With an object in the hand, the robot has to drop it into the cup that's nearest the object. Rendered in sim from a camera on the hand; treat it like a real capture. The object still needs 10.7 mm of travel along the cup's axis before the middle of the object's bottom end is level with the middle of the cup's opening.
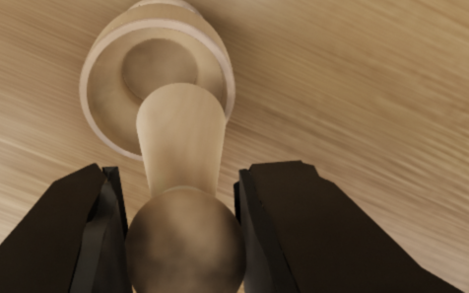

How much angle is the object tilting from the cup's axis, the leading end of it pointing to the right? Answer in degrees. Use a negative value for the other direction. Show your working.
Leading end at (180, 124)
50 mm back along its center line: (185, 252)
If it were straight, that would be at (186, 260)
The difference has a component of 1.3 px to the left
At about 6.05 px/mm, that's 1.3 / 6.05 = 0.2 mm
Its rear end leans asin(0.2 / 50) = 0° that way
=> 0

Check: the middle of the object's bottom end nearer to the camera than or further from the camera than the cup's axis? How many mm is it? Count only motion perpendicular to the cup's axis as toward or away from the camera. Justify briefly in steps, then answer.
Leading end at (180, 124), cup at (156, 96)
Gap along the axis ≈ 10.7 mm
Pushed straight in, it lands at (180, 108)
Its miss has a component of 11.4 px further from the camera
Scale that way ≈ 3.01 px/mm
Offset = 11.4 / 3.01 = 3.8 mm
=> further, 3.8 mm

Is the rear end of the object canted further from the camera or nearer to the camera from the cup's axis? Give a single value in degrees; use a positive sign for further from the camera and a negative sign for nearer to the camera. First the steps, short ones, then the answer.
Leading end at (180, 124)
50 mm back along its center line: (185, 252)
If it were straight, that would be at (186, 260)
The difference has a component of 7.4 px nearer to the camera
At about 4.63 px/mm, that's 7.4 / 4.63 = 1.6 mm
Its rear end leans asin(1.6 / 50) = 2° that way, so its leading end points further from the camera
=> -2

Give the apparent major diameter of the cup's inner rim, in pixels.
140 px

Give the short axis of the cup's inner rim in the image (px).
129 px

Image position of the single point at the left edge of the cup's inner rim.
(86, 94)

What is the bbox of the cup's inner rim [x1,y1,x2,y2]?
[87, 27, 226, 156]

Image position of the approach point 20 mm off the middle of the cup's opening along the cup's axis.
(153, 126)

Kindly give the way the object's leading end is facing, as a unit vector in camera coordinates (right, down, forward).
[0.04, -0.36, 0.93]
